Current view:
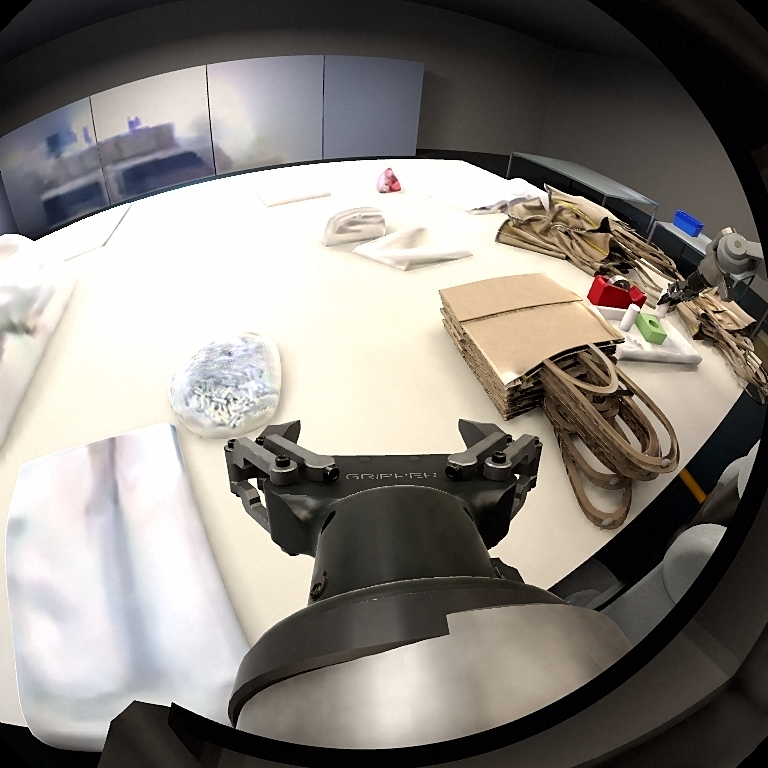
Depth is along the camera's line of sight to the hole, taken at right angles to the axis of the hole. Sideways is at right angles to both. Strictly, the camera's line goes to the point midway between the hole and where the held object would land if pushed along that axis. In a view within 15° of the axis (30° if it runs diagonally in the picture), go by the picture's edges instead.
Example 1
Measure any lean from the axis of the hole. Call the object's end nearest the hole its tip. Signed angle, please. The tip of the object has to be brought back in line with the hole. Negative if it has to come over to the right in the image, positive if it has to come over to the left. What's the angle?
8°
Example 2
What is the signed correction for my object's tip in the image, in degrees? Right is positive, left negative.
-8°
